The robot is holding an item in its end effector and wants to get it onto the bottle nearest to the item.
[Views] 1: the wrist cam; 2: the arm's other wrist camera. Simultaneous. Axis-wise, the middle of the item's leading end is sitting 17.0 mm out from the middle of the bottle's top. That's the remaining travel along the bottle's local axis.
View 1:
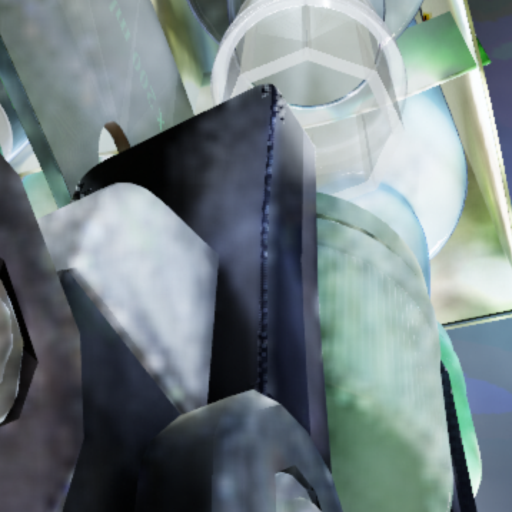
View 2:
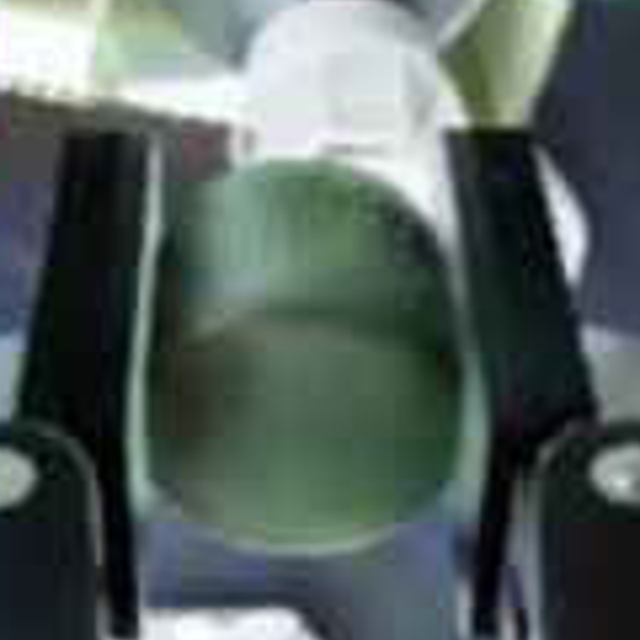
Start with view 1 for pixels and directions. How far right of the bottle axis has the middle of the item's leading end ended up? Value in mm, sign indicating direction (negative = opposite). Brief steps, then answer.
Leading end at (292, 296), bottle at (309, 133)
Gap along the axis ≈ 17.0 mm
Pushed straight on, it lands at (292, 193)
Its miss has a component of 17.9 px left
Scale that way ≈ 8.92 px/mm
Offset = 17.9 / 8.92 = 2.0 mm
So: -2.0

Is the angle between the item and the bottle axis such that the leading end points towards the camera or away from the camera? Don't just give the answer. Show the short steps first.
If it were straight, the item would be seen about 41° from end-on
It's seen about 43° from end-on
Its rear end leans 43 - 41 = 2° away from the camera, so its leading end points towards the camera
So: towards

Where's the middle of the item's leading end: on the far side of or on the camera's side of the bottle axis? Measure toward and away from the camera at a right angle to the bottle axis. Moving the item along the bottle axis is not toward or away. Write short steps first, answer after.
View 1: leading end at (292, 296), bottle at (309, 133)
View 2: leading end at (298, 286), bottle at (356, 218)
Let g be the gap along the axis, d the offset away from view 1's camera, and s the offset to the right in view 1
s ≈ -2.0 mm
In view 1 it looks 15.2 mm out along the axis: 0.5 g + 0.87 d + 0.02 s = 15.2
In view 2 it looks 5.1 mm out along the axis: 0.59 g - 0.46 d + 0.67 s = 5.1
Solving: g = 17.0 mm, d = 7.8 mm
So: far side

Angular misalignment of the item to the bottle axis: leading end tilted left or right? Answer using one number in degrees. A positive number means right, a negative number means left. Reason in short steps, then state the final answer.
Leading end at (292, 296)
10 mm back along its center line: (285, 383)
If it were straight, that would be at (292, 380)
The difference has a component of 6.8 px left
At about 12.09 px/mm, that's 6.8 / 12.09 = 0.6 mm
Its rear end leans asin(0.6 / 10) = 3° that way, so its leading end points right
So: +3
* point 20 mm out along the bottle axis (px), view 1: (313, 248)
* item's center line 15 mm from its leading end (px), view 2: (302, 397)
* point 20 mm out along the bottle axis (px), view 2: (370, 357)
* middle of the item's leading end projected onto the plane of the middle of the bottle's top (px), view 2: (293, 171)

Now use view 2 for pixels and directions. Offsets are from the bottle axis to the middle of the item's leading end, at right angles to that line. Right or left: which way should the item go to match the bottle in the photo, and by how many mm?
Right, 5.5 mm

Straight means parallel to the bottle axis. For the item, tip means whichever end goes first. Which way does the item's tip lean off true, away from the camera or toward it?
Away
